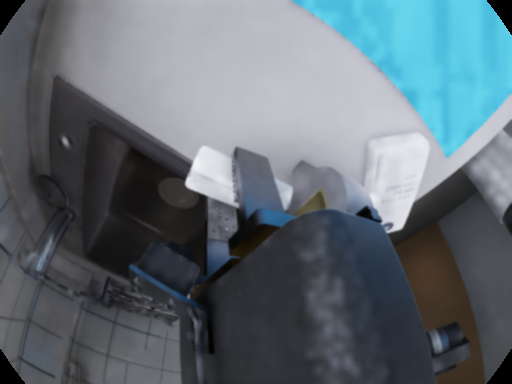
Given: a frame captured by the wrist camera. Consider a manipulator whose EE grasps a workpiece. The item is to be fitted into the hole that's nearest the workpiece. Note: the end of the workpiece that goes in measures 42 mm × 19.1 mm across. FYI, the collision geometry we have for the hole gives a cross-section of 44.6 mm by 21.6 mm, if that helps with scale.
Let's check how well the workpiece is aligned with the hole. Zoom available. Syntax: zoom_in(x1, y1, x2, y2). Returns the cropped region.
zoom_in(180, 110, 380, 310)
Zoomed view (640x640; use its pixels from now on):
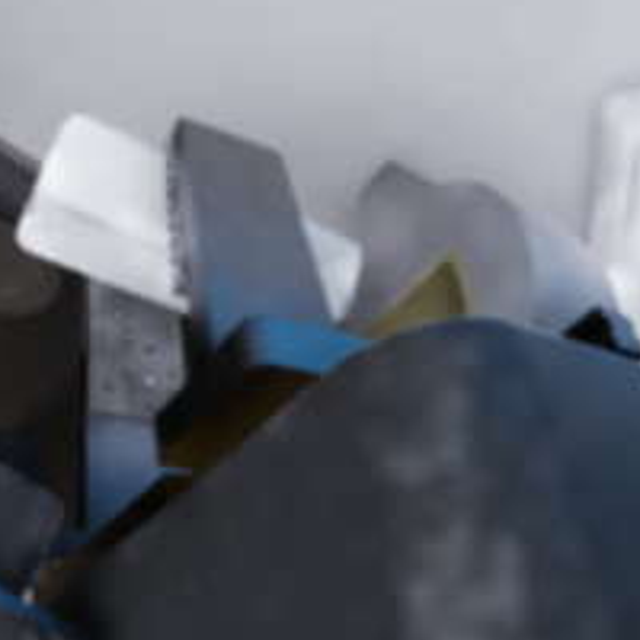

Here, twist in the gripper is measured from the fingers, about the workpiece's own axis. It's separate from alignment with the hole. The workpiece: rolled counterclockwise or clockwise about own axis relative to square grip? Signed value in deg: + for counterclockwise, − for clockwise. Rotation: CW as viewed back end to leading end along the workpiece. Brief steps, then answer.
Across its leading end, its midline runs from (305, 334) to (321, 268)
Square in the fingers, that would run from (315, 328) to (312, 275)
So it's rolled about 26° clockwise
Final answer: -26

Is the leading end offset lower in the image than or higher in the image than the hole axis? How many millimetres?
higher, 0.2 mm

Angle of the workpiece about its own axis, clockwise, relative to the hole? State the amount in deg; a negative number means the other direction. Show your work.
Across its leading end, its midline runs from (305, 334) to (321, 268)
Matched to the hole, that would run from (314, 328) to (312, 275)
So it's rolled about 26° clockwise
Final answer: 26

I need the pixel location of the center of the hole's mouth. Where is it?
(401, 337)

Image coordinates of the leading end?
(313, 301)

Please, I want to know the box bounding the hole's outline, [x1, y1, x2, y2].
[347, 252, 469, 414]

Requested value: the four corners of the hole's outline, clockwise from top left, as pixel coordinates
(347, 350), (451, 252), (469, 320), (353, 414)

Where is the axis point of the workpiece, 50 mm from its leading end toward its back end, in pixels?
(119, 217)

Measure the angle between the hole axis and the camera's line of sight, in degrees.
56 degrees

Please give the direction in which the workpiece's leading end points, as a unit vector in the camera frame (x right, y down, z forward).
[0.87, 0.38, 0.32]

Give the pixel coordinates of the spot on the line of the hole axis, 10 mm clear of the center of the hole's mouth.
(370, 324)

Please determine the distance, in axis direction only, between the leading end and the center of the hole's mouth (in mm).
25.7 mm

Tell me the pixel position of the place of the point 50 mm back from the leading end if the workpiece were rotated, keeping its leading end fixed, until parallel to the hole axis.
(117, 221)

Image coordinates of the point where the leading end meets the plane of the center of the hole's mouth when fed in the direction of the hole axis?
(397, 334)

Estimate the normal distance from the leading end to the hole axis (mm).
2.3 mm

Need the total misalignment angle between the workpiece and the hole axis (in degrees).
1 degree
